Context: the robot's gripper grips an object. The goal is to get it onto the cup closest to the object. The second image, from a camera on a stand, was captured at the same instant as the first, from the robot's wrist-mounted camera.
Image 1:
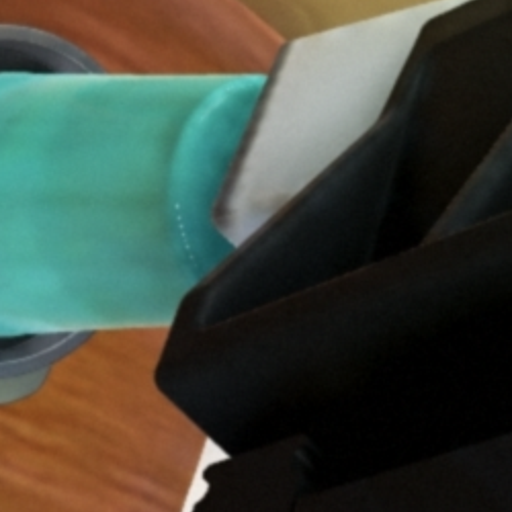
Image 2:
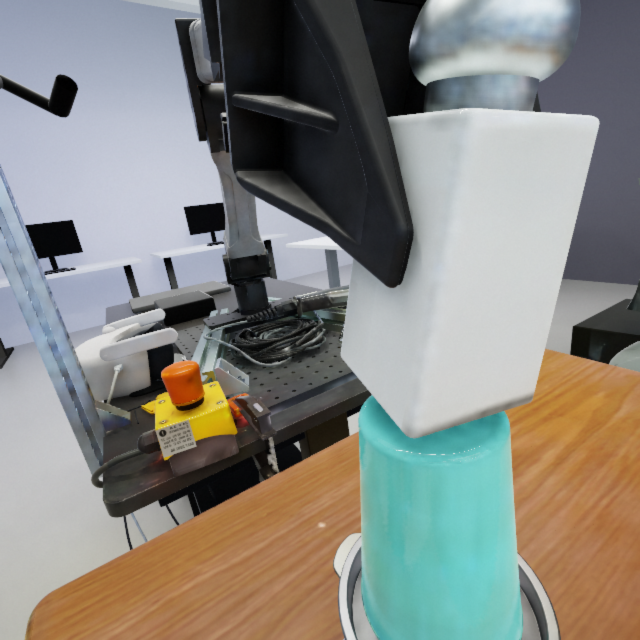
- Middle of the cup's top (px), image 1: (271, 196)
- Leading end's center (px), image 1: (318, 196)
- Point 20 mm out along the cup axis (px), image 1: (369, 194)
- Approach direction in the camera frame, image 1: [-0.81, 0.09, 0.58]
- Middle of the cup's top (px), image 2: (429, 410)
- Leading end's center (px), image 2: (427, 377)
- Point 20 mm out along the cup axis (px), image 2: (426, 341)
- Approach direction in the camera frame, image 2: [0.13, 0.94, 0.30]
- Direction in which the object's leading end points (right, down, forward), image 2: [-0.01, 0.90, 0.44]
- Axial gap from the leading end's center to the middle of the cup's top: 10.0 mm
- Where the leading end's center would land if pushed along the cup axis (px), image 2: (428, 410)
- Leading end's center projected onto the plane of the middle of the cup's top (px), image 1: (271, 197)
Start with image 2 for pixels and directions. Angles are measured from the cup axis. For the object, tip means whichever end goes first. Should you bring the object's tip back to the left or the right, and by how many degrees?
The right, 10°
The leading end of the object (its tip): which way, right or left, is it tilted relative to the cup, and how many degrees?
Left, 10°
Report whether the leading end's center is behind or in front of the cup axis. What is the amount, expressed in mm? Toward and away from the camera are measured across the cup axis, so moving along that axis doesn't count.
0.0 mm
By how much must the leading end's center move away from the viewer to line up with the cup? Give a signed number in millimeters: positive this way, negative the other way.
0.0
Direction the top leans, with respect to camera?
Toward the camera.
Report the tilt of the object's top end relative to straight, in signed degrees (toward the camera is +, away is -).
+6°
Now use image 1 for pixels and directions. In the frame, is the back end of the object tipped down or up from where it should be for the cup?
up
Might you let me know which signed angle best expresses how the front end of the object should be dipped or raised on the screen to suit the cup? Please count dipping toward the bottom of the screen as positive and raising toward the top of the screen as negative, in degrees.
-11°
